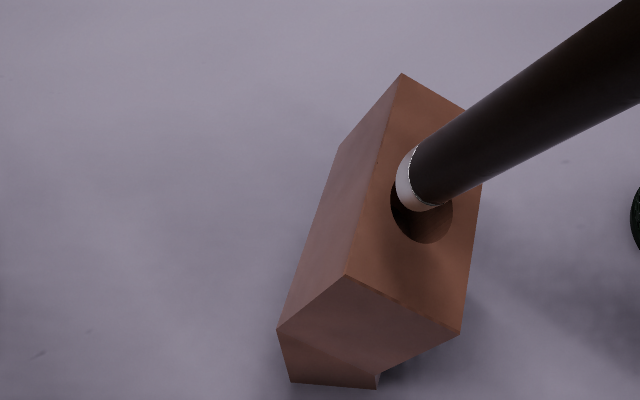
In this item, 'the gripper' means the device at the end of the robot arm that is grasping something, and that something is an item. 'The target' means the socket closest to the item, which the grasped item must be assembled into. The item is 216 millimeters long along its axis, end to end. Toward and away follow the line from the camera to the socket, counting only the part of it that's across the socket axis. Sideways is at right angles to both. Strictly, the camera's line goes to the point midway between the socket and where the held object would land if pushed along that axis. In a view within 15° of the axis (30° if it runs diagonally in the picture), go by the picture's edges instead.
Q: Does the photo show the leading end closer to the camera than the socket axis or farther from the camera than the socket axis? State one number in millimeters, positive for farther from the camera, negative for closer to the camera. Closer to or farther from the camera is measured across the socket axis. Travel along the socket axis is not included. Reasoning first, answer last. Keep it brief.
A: Leading end at x=417, y=181, socket at x=422, y=204
Gap along the axis ≈ 11.8 mm
Pushed straight in, it lands at x=393, y=202
Its miss has a component of 19.9 px closer to the camera
Scale that way ≈ 2.63 px/mm
Offset = 19.9 / 2.63 = 7.6 mm
Answer: -7.6

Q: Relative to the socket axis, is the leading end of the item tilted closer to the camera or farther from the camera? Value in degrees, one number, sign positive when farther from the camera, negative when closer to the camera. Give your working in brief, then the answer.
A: If it were straight, the item would be seen about 46° from end-on
It's seen about 35° from end-on
Its rear end leans 46 - 35 = 11° closer to the camera, so its leading end points farther from the camera
Answer: 11

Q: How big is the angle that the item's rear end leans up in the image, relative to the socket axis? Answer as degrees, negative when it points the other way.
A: -6
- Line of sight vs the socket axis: 45°
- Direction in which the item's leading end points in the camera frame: [-0.36, 0.28, 0.89]
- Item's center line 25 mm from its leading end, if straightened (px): x=477, y=128
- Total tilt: 13°
